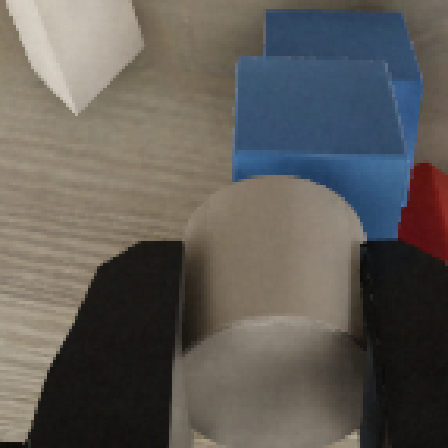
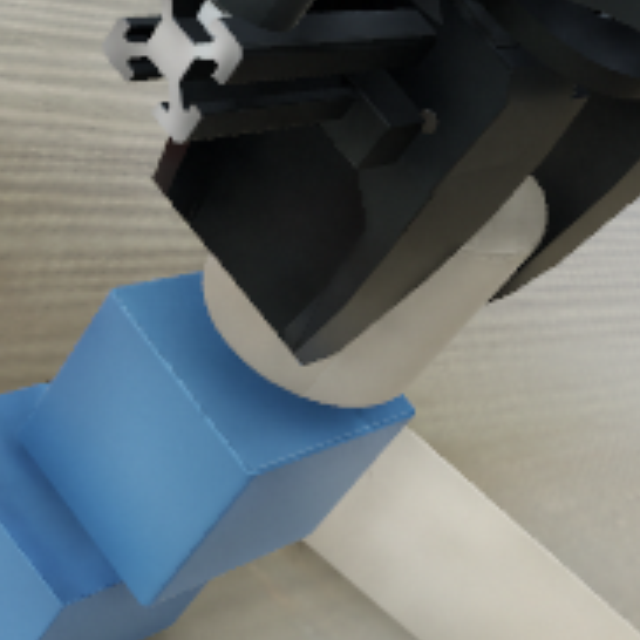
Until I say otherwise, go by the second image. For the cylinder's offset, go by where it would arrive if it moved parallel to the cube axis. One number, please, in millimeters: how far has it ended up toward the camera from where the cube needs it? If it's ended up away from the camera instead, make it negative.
-7 mm

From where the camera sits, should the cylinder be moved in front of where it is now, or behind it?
in front

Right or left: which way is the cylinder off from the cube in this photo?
It's off to the right.

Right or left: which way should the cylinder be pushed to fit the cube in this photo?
It should be pushed to the left.
